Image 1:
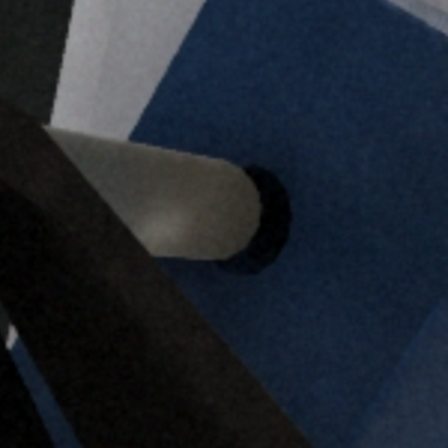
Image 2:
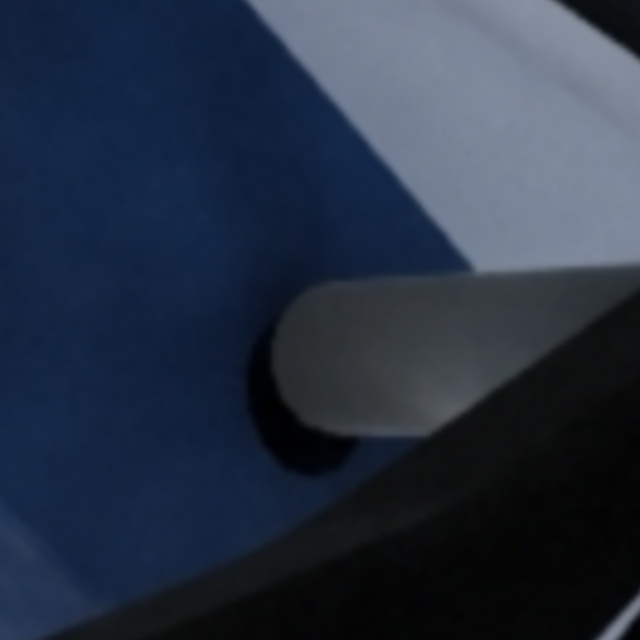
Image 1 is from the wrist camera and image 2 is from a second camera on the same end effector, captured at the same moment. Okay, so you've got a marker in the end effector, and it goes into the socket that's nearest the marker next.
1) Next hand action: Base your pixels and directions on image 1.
Tilt the marker's back end 3° up in the image and 9° farther from the camera, pivoting on its leading end. Move the marker 2 mm closer to the camera. Then guide it straight in.
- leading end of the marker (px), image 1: [220, 210]
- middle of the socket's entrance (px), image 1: [245, 220]
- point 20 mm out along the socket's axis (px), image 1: [87, 182]
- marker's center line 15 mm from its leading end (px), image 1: [124, 197]
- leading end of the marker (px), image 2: [324, 357]
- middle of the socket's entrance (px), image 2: [306, 394]
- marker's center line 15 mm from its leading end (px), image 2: [501, 353]
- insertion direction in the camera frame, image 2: [-0.71, 0.12, 0.69]
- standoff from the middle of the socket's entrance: 1 mm
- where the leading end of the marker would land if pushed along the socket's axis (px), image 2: [314, 359]
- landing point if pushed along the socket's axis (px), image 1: [226, 211]
